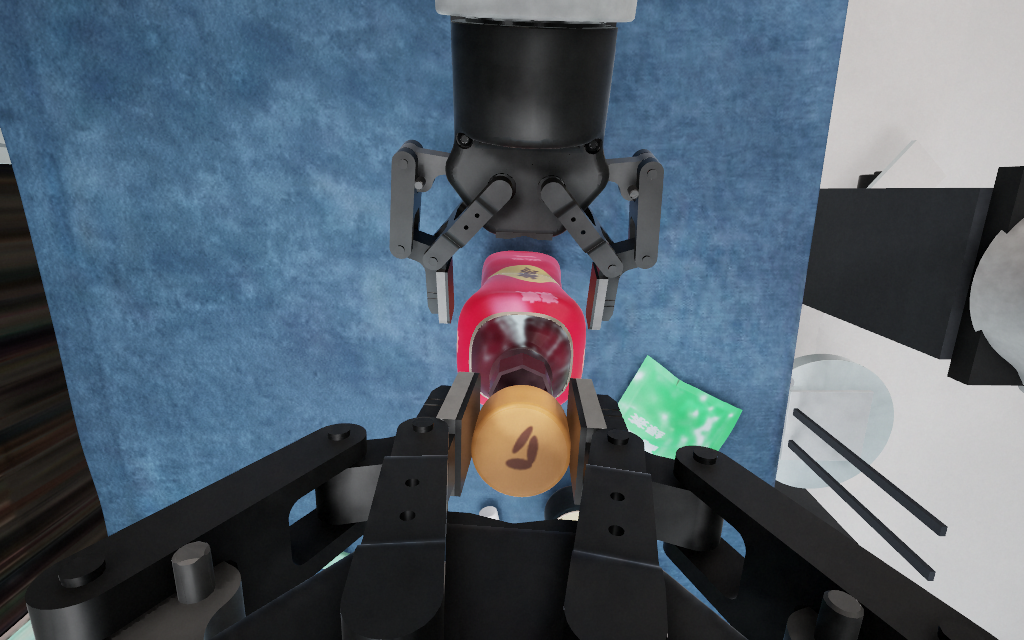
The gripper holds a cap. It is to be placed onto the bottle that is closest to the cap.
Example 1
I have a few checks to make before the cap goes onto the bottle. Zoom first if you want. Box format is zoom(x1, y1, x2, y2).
zoom(450, 360, 610, 520)
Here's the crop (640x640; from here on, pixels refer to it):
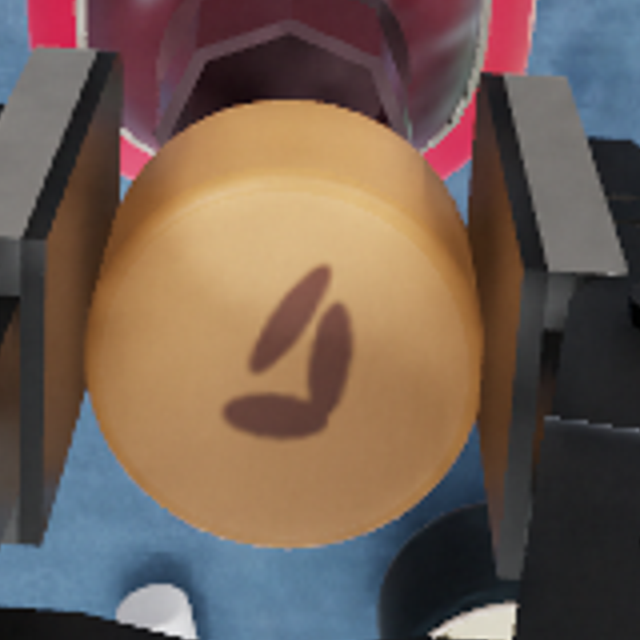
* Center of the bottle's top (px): (283, 140)
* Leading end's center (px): (288, 275)
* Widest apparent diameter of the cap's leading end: 368 px
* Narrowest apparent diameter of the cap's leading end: 347 px
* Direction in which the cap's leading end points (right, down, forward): [0.04, -0.16, 0.99]
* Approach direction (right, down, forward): [0.02, -0.26, 0.97]
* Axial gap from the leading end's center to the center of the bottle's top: 28.8 mm
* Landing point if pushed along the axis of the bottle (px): (287, 134)

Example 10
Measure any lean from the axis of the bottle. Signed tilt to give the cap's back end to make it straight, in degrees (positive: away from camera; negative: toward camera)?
+6°

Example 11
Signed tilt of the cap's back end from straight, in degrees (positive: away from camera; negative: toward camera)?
-6°

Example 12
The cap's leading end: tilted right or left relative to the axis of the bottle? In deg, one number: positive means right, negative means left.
1

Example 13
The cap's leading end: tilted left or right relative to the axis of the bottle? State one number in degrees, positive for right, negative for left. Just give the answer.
1

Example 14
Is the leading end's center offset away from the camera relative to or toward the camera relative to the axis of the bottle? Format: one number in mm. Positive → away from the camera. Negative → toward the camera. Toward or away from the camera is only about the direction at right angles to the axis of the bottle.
-0.6

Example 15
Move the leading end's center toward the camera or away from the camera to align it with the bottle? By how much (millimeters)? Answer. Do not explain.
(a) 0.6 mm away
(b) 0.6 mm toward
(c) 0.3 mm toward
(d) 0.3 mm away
a
